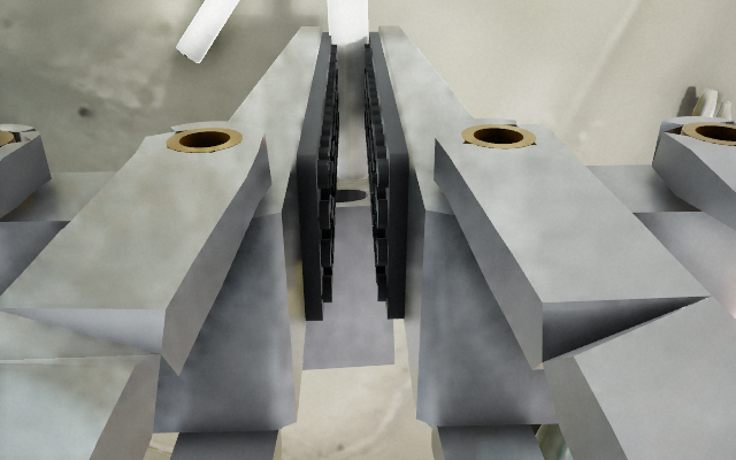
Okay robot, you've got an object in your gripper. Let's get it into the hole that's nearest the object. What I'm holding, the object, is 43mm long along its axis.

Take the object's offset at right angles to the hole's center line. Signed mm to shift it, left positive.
3.8 mm
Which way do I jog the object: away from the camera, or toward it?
toward
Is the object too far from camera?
Yes
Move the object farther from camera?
No
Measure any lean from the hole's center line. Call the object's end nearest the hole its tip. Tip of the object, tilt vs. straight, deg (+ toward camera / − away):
-20°
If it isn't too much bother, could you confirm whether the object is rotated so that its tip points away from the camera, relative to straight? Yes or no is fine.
Yes
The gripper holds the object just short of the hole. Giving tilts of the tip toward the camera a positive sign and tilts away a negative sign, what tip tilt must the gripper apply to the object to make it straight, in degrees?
+20°
